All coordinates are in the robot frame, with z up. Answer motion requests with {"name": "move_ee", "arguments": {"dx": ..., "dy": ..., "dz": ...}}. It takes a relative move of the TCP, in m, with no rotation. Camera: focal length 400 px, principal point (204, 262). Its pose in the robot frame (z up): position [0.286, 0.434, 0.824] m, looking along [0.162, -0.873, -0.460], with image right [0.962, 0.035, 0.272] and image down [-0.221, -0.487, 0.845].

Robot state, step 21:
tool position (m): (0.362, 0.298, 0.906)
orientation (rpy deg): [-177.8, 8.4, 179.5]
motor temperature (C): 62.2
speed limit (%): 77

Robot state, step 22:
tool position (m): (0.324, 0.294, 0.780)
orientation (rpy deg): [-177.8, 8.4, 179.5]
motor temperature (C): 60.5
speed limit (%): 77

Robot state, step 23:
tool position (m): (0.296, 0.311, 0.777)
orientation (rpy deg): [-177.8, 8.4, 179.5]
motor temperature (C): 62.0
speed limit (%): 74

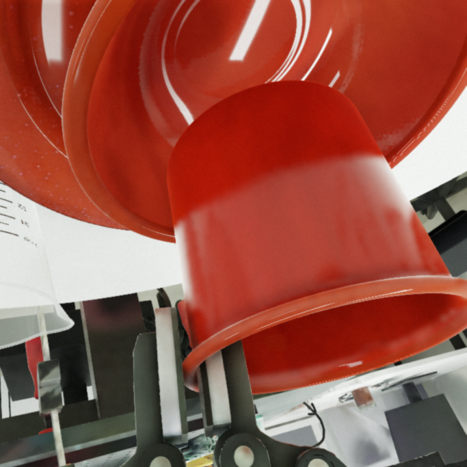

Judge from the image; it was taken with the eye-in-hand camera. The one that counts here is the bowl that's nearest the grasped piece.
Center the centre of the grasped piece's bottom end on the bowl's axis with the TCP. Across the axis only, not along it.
{"name": "move_ee", "arguments": {"dx": 0.008, "dy": 0.010, "dz": 0.000}}
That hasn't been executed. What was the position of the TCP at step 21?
(0.362, 0.298, 0.906)
